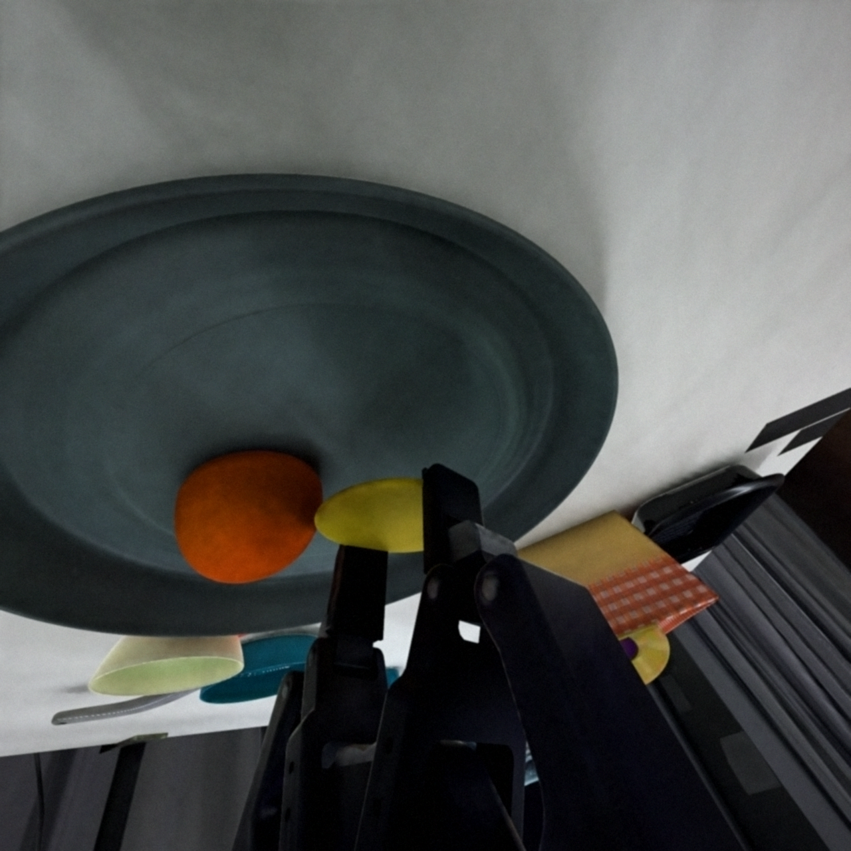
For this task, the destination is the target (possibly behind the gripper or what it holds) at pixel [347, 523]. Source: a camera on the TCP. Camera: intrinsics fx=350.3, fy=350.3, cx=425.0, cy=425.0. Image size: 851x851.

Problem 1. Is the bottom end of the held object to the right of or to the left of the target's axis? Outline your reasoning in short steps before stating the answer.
Leading end at [404, 516], target at [347, 523]
Gap along the axis ≈ 9.9 mm
Pushed straight in, it lands at [399, 495]
Its miss has a component of 56.7 px to the right
Scale that way ≈ 2.39 px/mm
Offset = 56.7 / 2.39 = 23.7 mm
Final answer: right
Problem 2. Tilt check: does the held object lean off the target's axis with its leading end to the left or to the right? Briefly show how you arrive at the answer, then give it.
Leading end at [404, 516]
10 mm back along its center line: [407, 540]
If it were straight, that would be at [411, 538]
The difference has a component of 4.3 px to the left
At about 2.61 px/mm, that's 4.3 / 2.61 = 1.6 mm
Its rear end leans asin(1.6 / 10) = 9° that way, so its leading end points to the right
Final answer: right
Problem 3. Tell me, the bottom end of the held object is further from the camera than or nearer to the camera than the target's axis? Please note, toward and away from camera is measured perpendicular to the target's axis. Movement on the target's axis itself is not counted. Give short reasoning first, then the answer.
Leading end at [404, 516], target at [347, 523]
Gap along the axis ≈ 9.9 mm
Pushed straight in, it lands at [399, 495]
Its miss has a component of 14.2 px nearer to the camera
Scale that way ≈ 1.21 px/mm
Offset = 14.2 / 1.21 = 11.7 mm
Final answer: nearer
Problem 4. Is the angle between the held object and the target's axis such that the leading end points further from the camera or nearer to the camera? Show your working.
If it were straight, the held object would be seen about 62° from end-on
It's seen about 65° from end-on
Its rear end leans 65 - 62 = 3° further from the camera, so its leading end points nearer to the camera
Final answer: nearer
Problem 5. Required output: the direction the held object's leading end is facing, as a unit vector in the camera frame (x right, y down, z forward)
[-0.12, -0.76, 0.63]
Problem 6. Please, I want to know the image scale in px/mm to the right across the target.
2.4
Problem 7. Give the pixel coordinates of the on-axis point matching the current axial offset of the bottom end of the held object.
[350, 544]
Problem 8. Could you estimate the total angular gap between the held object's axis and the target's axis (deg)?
10
